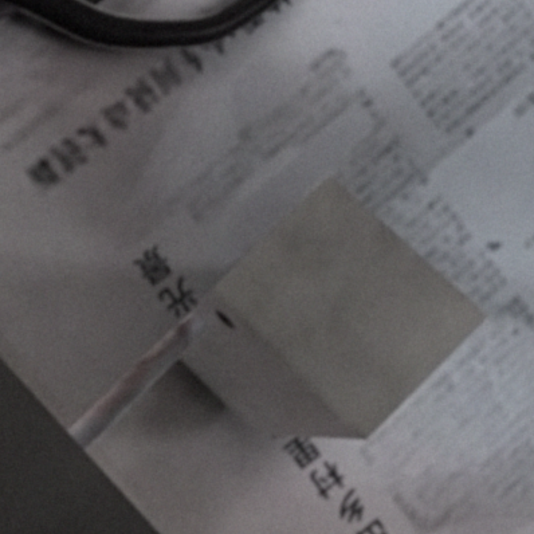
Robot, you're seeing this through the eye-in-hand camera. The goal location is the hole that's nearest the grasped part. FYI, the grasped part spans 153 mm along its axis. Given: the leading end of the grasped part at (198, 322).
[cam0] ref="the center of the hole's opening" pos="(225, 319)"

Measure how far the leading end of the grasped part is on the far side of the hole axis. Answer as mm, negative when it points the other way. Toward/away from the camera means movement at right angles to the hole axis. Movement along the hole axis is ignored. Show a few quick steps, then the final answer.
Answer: Leading end at (198, 322), hole at (225, 319)
Gap along the axis ≈ 5.7 mm
Pushed straight in, it lands at (218, 303)
Its miss has a component of 7.5 px to the near side
Scale that way ≈ 1.26 px/mm
Offset = 7.5 / 1.26 = 6.0 mm
Answer: -6.0

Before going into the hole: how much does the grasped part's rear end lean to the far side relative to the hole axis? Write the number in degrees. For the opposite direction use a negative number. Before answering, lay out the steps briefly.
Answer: If it were straight, the grasped part would be seen about 77° from end-on
It's seen about 71° from end-on
Its rear end leans 77 - 71 = 6° to the near side, so its leading end points to the far side
Answer: -6
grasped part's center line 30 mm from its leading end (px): (94, 425)
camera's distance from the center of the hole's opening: 14.3 cm
